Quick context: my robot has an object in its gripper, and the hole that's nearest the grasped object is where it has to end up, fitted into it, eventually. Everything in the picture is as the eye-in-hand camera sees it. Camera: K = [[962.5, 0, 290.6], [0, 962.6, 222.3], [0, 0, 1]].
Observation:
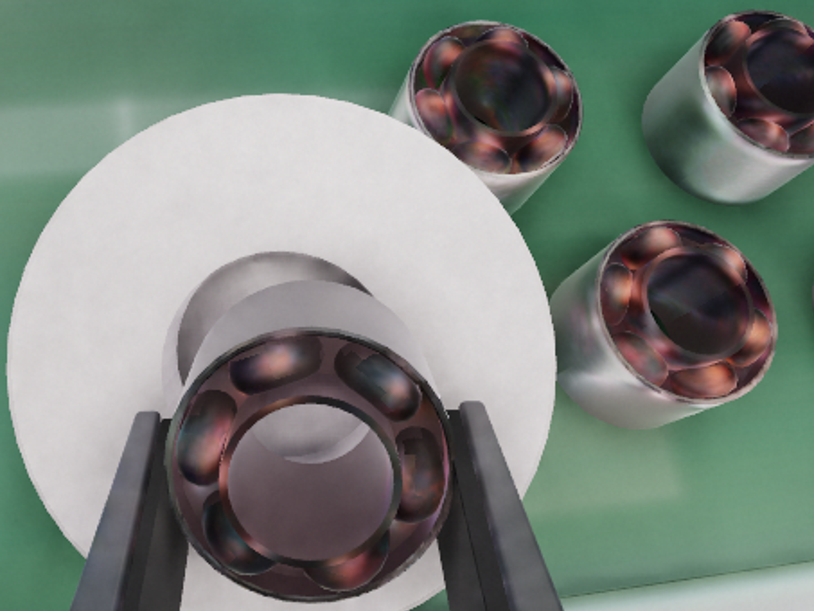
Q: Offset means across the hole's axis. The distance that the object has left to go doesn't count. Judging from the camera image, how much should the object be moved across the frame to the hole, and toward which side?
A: 5.7 mm toward the left

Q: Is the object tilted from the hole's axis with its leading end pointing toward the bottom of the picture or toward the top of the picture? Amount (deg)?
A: up, 8°

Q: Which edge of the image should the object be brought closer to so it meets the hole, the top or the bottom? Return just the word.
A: top

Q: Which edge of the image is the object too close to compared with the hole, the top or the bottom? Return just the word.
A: bottom
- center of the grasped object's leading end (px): (309, 397)
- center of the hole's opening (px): (279, 370)
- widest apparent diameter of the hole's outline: 239 px
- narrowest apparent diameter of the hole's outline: 235 px
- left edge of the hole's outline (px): (160, 369)
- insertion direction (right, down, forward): [0.02, -0.02, 1.00]
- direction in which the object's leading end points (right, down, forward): [0.02, -0.16, 0.99]
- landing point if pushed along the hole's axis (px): (309, 391)
